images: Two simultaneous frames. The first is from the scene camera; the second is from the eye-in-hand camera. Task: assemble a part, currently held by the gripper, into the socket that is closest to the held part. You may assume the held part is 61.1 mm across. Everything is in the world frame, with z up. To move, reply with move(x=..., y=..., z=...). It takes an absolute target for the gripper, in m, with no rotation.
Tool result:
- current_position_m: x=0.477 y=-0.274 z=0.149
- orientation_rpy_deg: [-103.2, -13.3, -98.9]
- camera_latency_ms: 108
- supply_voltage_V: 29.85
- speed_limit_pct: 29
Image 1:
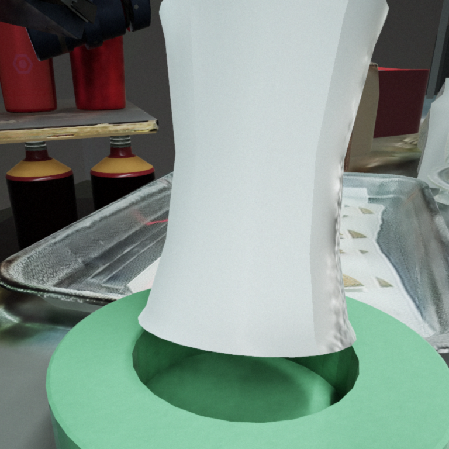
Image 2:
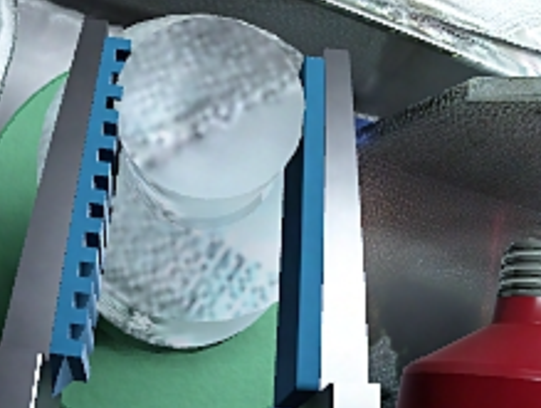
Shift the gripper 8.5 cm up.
move(x=0.477, y=-0.274, z=0.234)
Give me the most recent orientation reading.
[-103.2, -13.3, -98.9]
